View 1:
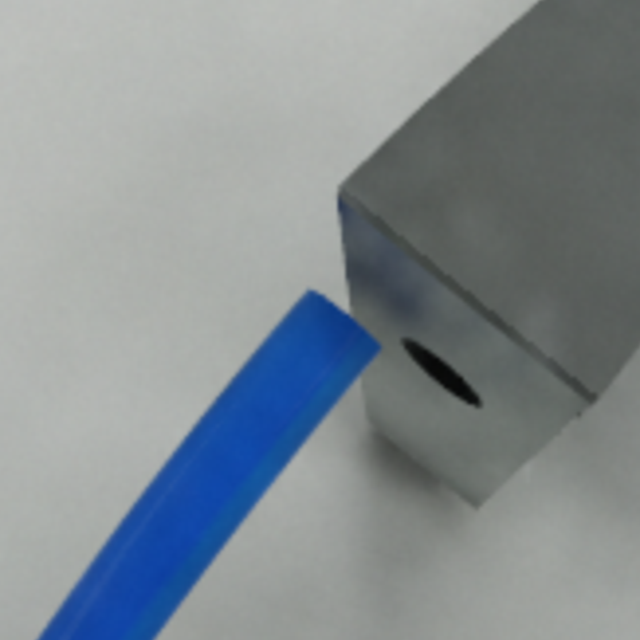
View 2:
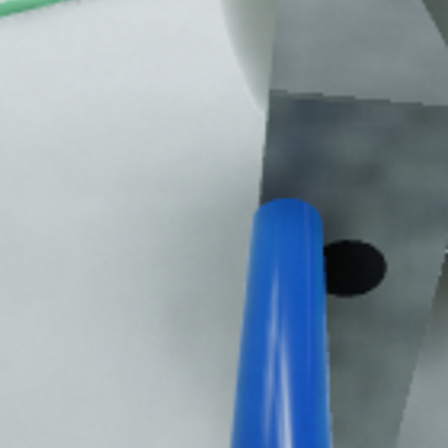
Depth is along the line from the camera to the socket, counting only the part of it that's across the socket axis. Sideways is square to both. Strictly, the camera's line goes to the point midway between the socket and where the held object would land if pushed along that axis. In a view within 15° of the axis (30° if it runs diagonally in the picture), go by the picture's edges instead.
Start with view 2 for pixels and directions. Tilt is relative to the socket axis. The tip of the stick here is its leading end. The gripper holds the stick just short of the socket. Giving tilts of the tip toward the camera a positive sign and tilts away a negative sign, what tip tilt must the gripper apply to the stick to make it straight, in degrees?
-4.8°
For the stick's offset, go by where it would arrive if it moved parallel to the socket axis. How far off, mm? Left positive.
7.0 mm
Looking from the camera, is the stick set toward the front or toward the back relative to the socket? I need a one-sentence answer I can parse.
It is set toward the front.
